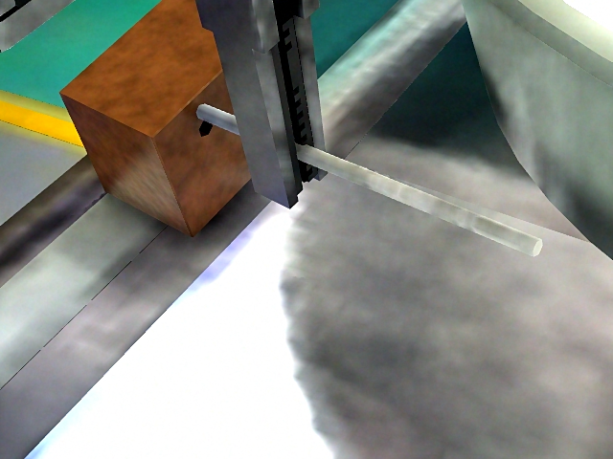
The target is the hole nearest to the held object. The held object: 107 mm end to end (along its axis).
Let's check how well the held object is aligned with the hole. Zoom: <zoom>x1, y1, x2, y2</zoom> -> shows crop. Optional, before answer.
<zoom>160, 60, 260, 160</zoom>
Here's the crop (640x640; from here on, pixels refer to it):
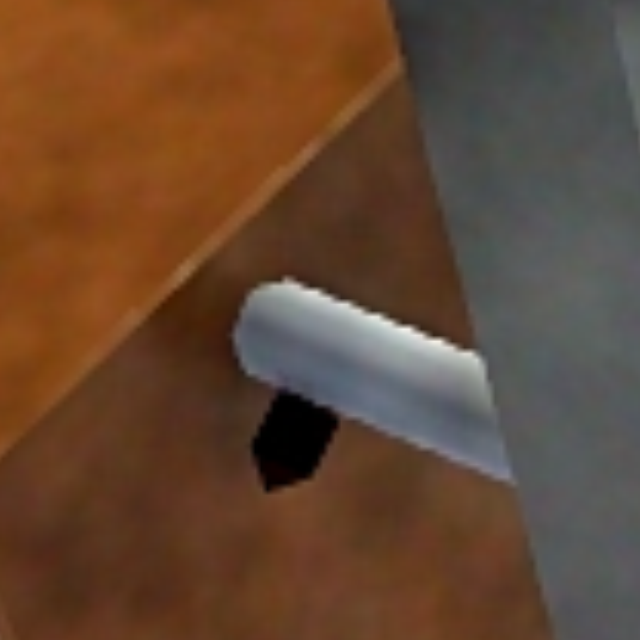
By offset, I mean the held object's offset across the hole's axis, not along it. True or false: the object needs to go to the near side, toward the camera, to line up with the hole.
False
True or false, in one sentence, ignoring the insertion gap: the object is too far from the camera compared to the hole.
False, it is not too far from the camera.
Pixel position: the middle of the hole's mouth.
(294, 435)
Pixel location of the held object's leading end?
(267, 327)
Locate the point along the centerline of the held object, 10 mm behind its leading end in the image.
(437, 396)
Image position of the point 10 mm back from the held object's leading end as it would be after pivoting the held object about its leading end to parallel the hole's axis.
(439, 406)
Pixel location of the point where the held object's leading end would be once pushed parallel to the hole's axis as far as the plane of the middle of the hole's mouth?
(262, 324)
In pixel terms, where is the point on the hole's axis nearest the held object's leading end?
(299, 437)
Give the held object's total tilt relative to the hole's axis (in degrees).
3°
